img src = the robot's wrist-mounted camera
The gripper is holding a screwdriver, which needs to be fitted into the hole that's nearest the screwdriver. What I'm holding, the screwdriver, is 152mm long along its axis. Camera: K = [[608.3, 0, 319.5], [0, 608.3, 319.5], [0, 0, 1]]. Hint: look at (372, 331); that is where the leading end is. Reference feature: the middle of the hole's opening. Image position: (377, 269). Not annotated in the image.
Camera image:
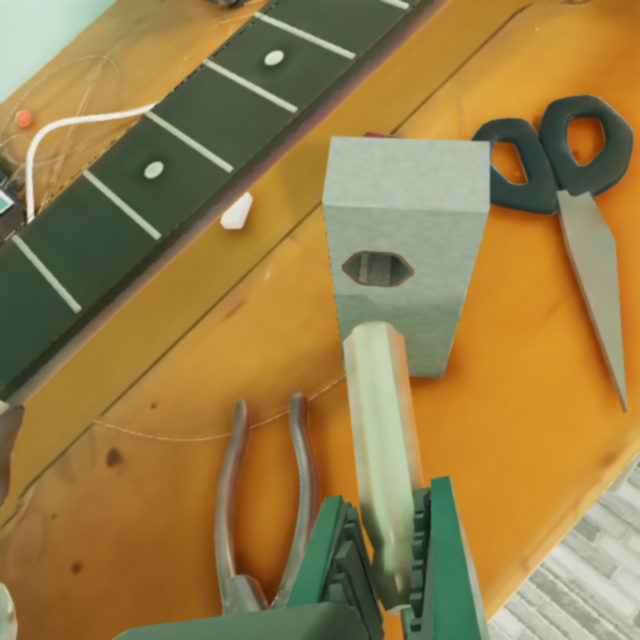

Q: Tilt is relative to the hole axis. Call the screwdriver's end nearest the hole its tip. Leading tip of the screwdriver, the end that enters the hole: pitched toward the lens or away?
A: Away
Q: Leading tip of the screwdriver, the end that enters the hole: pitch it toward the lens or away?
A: Toward the lens
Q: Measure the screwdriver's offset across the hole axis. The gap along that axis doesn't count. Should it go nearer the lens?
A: No
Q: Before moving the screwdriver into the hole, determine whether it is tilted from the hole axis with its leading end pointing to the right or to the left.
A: Left
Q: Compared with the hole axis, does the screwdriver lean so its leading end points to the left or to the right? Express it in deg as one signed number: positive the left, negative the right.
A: +10
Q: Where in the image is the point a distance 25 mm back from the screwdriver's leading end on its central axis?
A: (383, 415)
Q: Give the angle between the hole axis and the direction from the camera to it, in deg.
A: 59
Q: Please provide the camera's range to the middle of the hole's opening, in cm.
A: 17.2 cm
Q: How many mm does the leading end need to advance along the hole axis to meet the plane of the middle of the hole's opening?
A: 20.0 mm
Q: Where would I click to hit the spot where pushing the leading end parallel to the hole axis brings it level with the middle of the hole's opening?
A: (377, 266)
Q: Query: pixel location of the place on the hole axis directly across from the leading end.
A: (371, 334)
